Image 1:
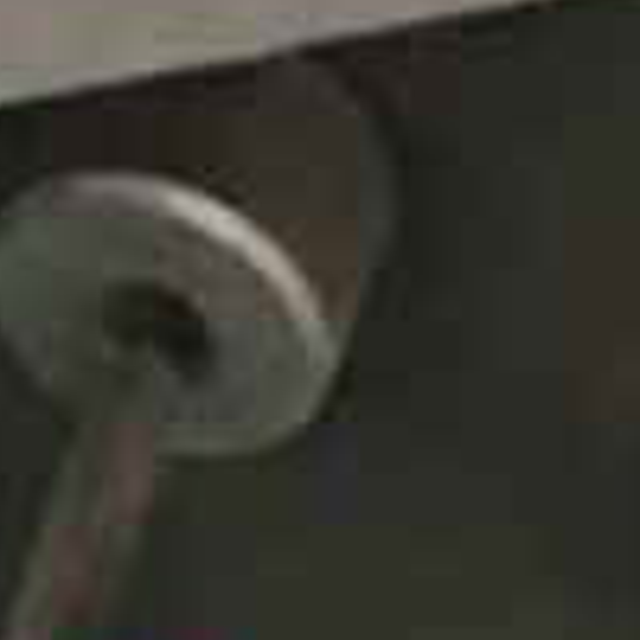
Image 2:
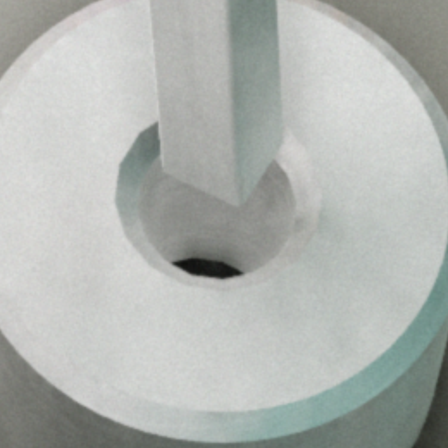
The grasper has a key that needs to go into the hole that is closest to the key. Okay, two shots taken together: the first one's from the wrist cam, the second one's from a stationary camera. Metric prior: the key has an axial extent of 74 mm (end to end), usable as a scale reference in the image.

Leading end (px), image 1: [144, 369]
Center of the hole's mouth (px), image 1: [147, 335]
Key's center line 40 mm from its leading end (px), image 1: [57, 633]
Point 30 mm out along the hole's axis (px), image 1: [52, 522]
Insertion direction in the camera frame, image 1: [0.34, -0.78, 0.52]
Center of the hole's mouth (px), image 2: [218, 196]
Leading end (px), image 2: [223, 157]
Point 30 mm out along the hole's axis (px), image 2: [241, 40]
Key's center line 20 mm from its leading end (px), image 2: [214, 33]
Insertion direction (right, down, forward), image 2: [-0.11, 0.41, 0.91]
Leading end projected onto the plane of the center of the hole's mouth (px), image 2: [219, 179]
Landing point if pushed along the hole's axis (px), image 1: [158, 343]
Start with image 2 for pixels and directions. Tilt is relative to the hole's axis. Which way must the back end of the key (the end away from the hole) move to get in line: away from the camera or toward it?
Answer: Toward it
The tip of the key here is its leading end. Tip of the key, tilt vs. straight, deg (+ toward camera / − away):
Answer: 4.5°
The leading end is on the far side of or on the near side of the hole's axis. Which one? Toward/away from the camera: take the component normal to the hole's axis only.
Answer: Far side
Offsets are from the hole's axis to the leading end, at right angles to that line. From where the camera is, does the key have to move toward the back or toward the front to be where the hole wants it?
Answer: front
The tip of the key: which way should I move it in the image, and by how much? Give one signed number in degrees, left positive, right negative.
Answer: 6.3°
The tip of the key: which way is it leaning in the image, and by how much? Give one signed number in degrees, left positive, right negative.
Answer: -6.3°
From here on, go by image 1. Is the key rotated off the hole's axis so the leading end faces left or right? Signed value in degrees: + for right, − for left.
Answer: -6.0
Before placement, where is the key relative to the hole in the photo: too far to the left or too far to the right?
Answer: It's too far to the right.
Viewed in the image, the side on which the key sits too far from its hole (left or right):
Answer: Right
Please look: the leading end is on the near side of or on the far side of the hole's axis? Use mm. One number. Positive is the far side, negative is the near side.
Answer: 0
